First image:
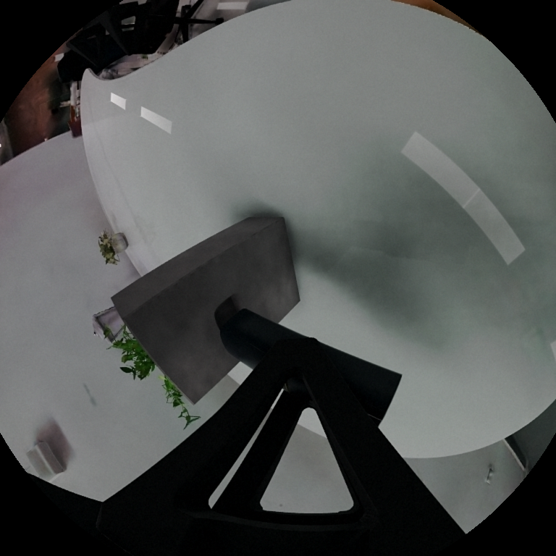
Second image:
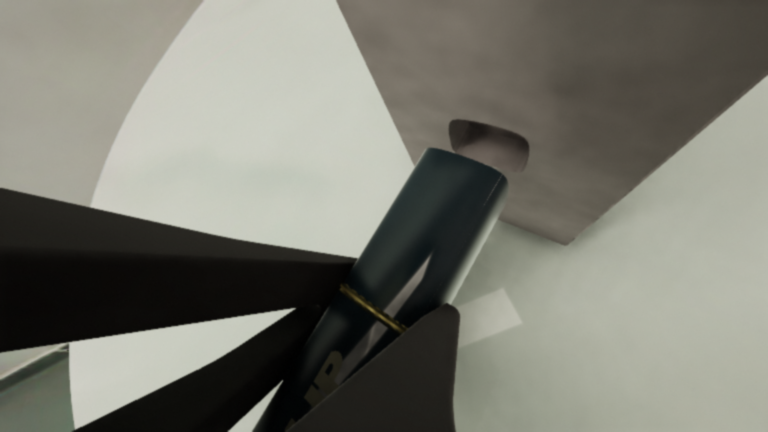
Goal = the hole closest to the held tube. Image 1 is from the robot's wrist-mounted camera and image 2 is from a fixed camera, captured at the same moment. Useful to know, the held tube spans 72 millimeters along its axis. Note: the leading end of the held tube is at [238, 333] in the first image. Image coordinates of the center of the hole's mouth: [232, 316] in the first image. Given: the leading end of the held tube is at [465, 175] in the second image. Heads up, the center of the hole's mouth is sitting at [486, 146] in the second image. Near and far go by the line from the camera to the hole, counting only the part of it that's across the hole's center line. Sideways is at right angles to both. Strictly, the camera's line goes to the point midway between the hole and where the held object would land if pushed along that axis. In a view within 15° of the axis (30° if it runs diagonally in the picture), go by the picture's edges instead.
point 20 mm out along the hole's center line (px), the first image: [258, 329]
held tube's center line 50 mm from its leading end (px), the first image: [331, 383]
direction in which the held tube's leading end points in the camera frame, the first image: [-0.76, -0.23, 0.61]
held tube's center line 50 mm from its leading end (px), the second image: [355, 365]
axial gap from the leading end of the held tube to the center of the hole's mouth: 13.1 mm
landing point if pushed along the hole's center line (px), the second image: [488, 130]
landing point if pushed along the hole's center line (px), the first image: [221, 324]

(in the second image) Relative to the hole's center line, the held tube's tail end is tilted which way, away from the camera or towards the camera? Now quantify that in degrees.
towards, 1°

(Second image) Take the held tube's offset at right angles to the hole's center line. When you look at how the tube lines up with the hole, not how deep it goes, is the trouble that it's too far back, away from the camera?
No

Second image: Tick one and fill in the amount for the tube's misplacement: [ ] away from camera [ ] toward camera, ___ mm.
Toward camera, 7.3 mm

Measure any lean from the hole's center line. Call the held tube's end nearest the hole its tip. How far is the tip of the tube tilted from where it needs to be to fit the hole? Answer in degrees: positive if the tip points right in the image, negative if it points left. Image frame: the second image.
+2°

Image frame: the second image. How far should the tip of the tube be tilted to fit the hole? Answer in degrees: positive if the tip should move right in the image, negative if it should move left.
-2°

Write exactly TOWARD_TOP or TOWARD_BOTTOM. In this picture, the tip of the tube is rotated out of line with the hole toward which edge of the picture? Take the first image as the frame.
TOWARD_TOP

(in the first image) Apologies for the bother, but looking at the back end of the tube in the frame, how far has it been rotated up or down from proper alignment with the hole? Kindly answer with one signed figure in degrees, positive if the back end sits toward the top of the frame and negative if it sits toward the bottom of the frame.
-2°
